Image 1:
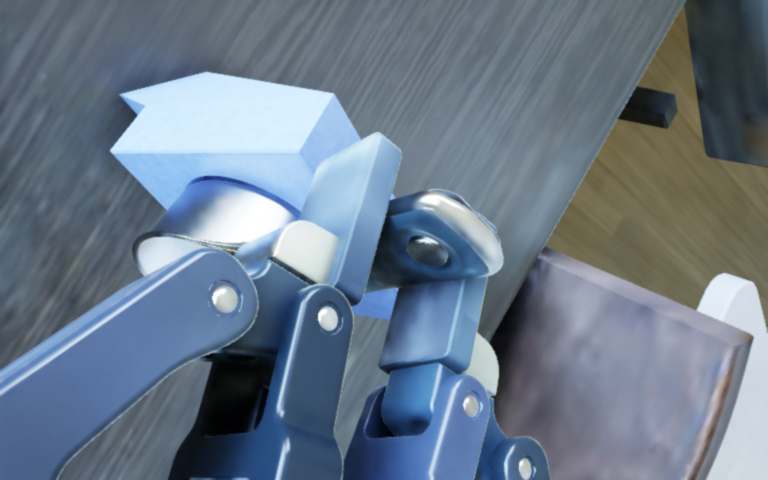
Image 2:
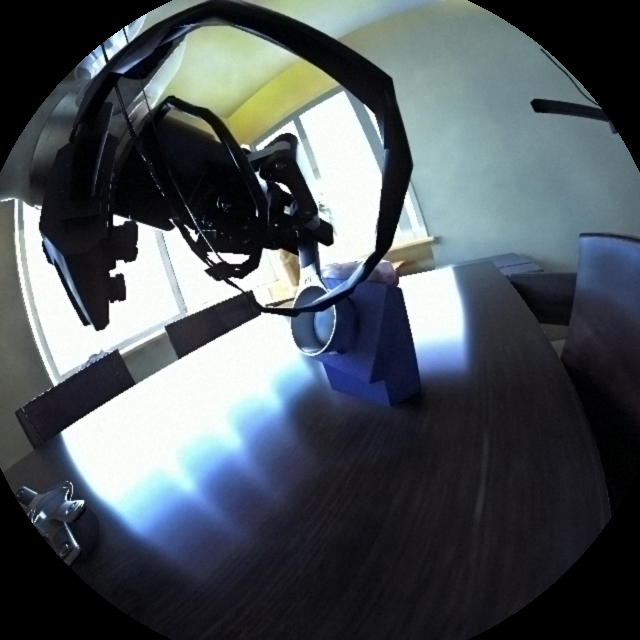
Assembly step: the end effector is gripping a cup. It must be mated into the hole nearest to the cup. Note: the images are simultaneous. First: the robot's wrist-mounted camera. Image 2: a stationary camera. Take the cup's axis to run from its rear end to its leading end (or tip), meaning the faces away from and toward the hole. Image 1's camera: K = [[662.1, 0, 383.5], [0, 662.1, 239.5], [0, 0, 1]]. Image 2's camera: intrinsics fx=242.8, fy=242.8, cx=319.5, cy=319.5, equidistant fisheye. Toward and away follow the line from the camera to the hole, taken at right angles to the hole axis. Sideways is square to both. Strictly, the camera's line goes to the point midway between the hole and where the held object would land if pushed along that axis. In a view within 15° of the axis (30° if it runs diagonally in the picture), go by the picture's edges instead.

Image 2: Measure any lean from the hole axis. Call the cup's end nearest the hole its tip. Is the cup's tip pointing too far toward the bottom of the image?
Yes
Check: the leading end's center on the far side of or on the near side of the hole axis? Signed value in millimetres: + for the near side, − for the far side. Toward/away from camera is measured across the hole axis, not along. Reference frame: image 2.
-2
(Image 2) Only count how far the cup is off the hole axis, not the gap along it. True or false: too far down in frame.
False
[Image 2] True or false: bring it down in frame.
True
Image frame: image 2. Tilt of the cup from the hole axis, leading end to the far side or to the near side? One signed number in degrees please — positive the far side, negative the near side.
-1
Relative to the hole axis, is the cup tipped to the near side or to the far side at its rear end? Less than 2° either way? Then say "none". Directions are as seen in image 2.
none
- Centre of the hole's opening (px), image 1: [261, 233]
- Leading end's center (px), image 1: [258, 234]
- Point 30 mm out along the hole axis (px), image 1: [215, 310]
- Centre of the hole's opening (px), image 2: [335, 324]
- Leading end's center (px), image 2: [332, 321]
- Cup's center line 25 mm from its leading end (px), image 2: [309, 319]
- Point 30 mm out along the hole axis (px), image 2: [309, 323]
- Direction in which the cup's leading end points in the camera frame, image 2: [0.75, 0.06, 0.66]
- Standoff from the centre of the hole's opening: 2 mm
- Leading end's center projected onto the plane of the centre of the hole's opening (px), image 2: [333, 321]
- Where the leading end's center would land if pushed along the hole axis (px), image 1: [261, 228]
